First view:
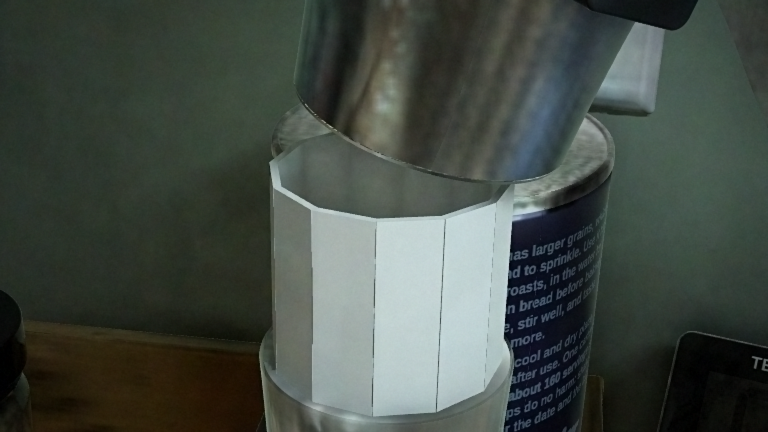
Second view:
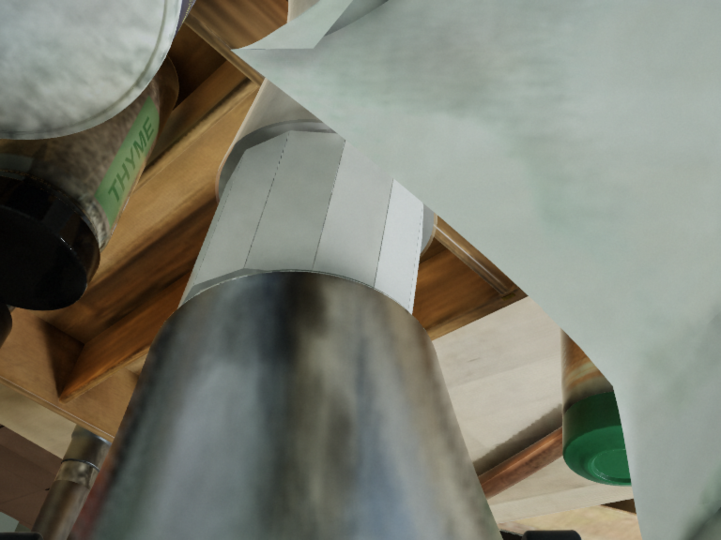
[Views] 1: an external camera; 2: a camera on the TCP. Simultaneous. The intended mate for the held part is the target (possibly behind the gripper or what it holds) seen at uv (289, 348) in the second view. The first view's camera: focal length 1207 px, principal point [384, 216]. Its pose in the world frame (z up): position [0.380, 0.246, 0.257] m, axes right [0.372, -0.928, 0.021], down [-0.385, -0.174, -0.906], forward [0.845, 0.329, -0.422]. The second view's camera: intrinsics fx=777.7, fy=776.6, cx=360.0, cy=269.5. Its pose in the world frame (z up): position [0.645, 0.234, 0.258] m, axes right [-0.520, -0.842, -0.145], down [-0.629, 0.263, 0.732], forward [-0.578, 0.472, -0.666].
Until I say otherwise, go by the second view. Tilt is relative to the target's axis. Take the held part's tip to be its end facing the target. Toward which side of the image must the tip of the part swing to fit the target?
Right
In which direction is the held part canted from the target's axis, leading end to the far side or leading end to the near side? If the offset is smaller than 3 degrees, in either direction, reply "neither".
Far side
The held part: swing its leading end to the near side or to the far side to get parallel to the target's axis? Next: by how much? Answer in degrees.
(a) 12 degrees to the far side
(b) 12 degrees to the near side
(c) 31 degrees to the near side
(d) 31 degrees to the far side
b
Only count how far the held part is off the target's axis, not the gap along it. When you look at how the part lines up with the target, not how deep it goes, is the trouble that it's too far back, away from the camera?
No
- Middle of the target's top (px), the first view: [391, 170]
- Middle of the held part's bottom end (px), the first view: [429, 113]
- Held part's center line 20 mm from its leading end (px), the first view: [463, 5]
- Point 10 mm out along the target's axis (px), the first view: [392, 116]
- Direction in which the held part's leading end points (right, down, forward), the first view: [-0.26, 0.85, 0.45]
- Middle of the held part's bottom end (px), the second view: [294, 380]
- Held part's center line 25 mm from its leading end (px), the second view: [290, 508]
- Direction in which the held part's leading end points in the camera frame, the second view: [-0.04, -0.62, 0.78]
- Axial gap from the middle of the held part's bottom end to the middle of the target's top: 10.4 mm
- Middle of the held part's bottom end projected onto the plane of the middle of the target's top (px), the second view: [306, 332]
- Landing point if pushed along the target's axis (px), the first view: [427, 169]
